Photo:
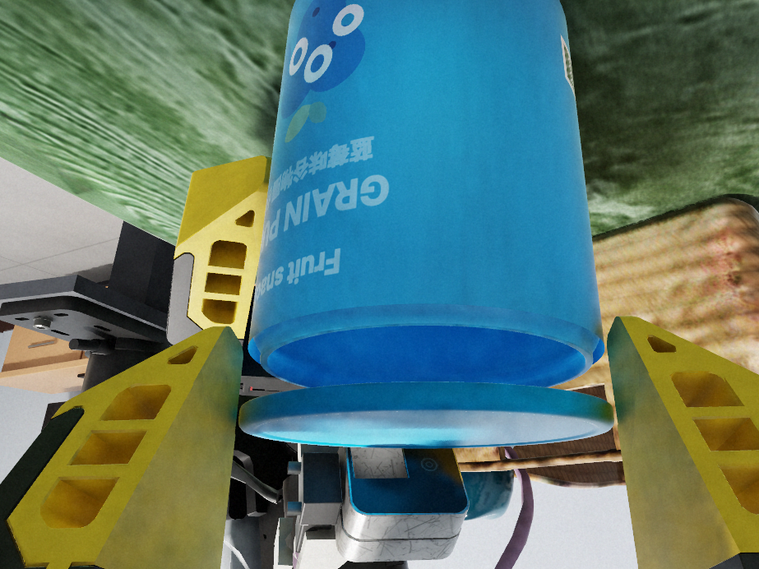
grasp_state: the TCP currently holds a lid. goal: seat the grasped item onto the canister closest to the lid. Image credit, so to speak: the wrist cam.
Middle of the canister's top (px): (427, 371)
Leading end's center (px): (427, 414)
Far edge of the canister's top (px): (427, 400)
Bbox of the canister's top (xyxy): [259, 323, 592, 400]
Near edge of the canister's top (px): (427, 322)
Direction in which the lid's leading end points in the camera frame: [0.00, -0.93, 0.38]
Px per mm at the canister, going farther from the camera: 0.8
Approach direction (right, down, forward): [0.00, -0.92, 0.39]
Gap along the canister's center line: 10.5 mm
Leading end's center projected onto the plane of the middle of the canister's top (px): (427, 376)
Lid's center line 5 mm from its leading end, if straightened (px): (427, 432)
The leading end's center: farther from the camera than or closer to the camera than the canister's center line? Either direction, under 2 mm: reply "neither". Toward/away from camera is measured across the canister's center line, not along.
Farther
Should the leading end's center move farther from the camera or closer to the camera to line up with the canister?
Closer
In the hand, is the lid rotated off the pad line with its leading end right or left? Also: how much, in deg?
1 deg right
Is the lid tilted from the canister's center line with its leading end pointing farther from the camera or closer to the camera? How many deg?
1 deg closer
